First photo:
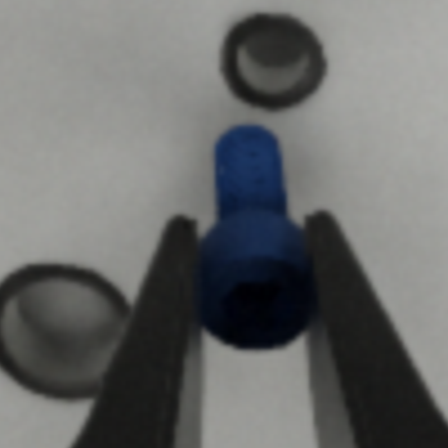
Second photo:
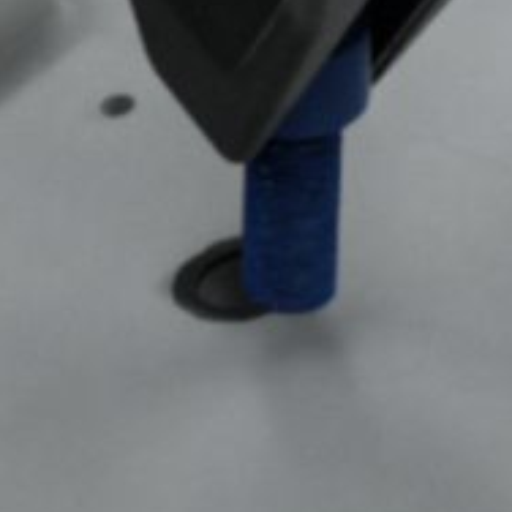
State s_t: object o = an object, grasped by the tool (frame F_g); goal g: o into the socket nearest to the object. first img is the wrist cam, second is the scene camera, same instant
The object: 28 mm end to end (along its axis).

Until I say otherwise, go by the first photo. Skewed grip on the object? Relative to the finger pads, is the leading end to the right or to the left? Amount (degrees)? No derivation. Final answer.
right, 1 degree
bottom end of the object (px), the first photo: (247, 150)
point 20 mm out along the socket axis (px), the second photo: (202, 88)

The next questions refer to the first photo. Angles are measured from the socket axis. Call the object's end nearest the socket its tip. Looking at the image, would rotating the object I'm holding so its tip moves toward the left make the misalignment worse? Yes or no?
Yes

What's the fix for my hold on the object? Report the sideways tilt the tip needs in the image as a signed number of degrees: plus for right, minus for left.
6°

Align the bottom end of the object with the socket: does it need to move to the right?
yes
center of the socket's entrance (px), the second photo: (246, 277)
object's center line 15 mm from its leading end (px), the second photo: (286, 146)
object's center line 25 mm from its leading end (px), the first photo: (251, 281)
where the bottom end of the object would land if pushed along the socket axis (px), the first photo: (249, 134)

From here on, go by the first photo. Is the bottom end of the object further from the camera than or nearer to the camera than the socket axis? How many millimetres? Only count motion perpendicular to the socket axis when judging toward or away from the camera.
further, 10.0 mm

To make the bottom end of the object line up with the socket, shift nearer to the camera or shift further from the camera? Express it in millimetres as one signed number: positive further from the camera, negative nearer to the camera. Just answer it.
-10.0
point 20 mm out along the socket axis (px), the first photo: (263, 125)
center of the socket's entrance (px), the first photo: (272, 62)
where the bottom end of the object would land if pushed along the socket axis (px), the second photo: (299, 330)

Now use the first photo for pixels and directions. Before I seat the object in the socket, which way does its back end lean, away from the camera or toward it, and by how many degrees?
Away from the camera, by 8 degrees.
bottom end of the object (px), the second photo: (288, 286)
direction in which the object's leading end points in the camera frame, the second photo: [0.03, 0.79, 0.62]

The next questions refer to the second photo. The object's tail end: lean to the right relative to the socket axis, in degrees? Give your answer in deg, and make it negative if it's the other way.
9

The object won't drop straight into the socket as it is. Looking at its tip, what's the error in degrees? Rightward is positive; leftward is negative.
-9°
